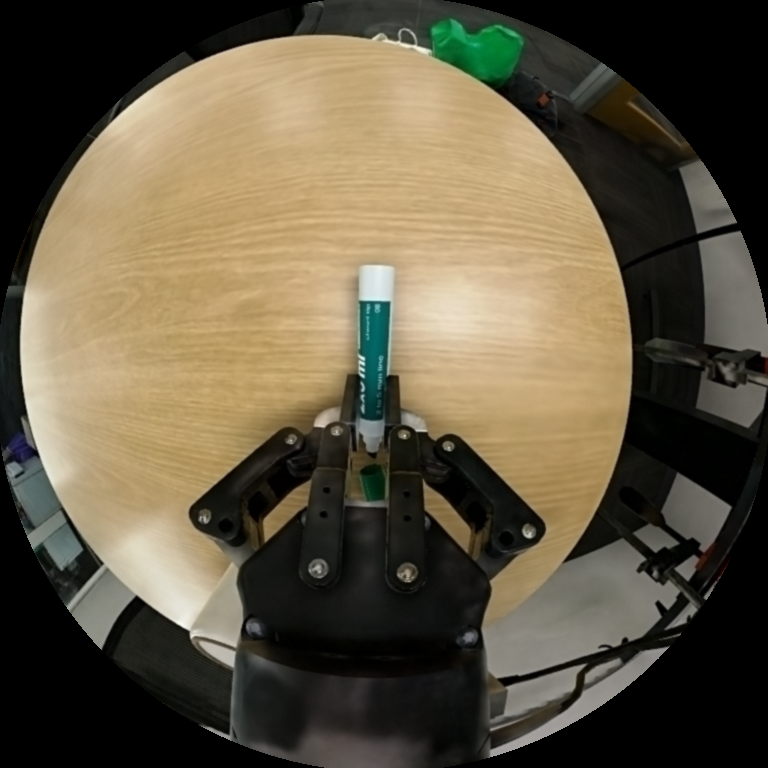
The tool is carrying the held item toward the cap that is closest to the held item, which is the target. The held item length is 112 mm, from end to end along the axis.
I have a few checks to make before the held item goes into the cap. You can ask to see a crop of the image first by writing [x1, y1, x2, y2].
[310, 410, 410, 510]
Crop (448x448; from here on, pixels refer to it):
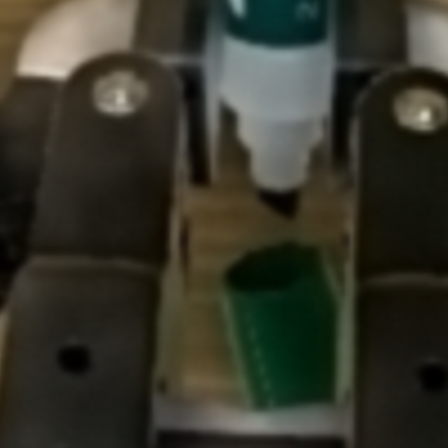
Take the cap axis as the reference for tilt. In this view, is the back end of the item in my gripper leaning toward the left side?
No
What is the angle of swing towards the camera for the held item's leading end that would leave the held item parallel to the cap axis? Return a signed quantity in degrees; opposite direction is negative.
9
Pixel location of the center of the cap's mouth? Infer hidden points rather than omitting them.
(271, 267)
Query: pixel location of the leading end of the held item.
(285, 212)
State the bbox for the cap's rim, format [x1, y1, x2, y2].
[226, 243, 317, 293]
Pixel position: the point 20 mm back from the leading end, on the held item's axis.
(288, 89)
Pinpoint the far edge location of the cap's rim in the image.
(266, 246)
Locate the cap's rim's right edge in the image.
(317, 255)
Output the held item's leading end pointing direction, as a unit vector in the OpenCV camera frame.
[-0.04, 0.95, 0.32]
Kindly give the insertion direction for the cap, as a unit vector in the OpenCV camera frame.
[0.22, 0.95, 0.20]
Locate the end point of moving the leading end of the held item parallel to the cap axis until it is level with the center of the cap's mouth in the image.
(298, 261)
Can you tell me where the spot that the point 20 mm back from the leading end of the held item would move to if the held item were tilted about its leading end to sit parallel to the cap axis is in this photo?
(251, 85)
